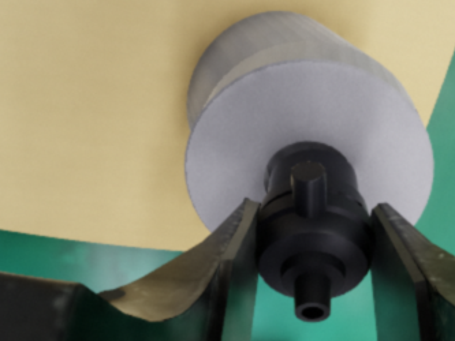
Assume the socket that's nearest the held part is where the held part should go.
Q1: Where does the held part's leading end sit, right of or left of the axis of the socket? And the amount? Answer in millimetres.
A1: Right, 1.7 mm

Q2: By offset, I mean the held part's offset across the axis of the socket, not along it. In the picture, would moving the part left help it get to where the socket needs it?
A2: Yes

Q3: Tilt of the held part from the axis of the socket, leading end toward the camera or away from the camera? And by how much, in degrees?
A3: Toward, 10°

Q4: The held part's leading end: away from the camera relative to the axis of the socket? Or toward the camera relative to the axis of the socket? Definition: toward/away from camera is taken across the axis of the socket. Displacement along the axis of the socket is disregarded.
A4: Toward
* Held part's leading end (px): (313, 184)
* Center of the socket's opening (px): (308, 181)
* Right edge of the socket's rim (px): (353, 182)
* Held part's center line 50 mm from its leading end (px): (312, 311)
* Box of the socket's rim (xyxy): [263, 141, 353, 218]
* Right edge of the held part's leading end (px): (357, 184)
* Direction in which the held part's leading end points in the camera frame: [0.06, -0.50, 0.86]
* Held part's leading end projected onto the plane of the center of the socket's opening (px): (313, 176)
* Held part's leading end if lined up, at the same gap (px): (308, 188)
